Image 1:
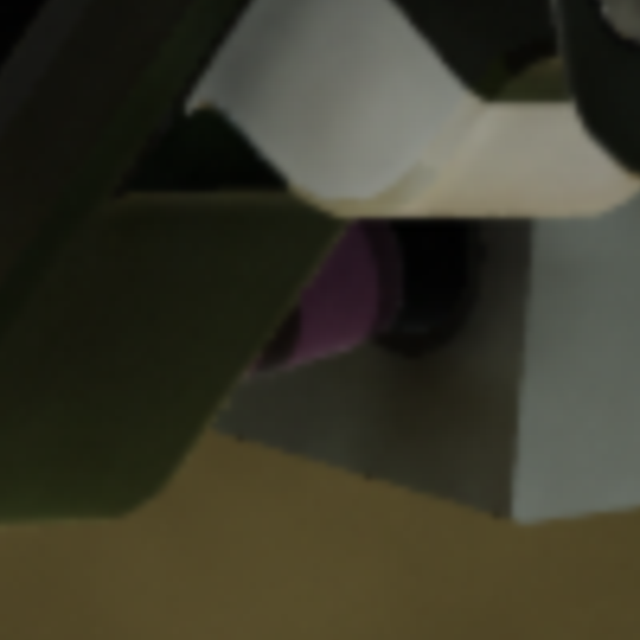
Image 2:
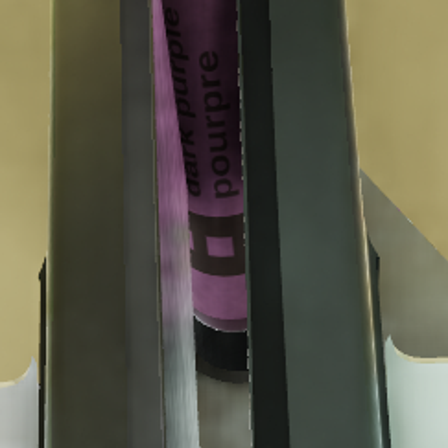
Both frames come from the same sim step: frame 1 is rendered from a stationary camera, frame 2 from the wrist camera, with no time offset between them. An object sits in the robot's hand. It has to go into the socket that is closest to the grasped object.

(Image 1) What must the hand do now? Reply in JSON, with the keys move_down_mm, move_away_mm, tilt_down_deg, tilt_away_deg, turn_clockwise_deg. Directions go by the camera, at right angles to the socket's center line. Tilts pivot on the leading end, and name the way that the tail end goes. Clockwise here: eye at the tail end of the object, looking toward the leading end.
{"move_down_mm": -0.4, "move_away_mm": -0.2, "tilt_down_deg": -8, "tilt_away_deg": -7, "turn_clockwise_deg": 0}
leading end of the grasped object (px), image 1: (358, 257)
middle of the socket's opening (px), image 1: (404, 243)
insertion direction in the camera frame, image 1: [0.70, -0.09, 0.71]
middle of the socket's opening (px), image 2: (239, 321)
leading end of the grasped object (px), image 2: (235, 298)
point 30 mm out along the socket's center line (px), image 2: (219, 78)
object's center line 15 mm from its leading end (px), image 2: (219, 154)
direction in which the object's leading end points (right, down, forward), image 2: [0.10, 0.81, 0.58]
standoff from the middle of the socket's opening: 2.8 mm
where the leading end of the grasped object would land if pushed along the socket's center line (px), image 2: (237, 317)
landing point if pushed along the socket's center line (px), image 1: (402, 252)
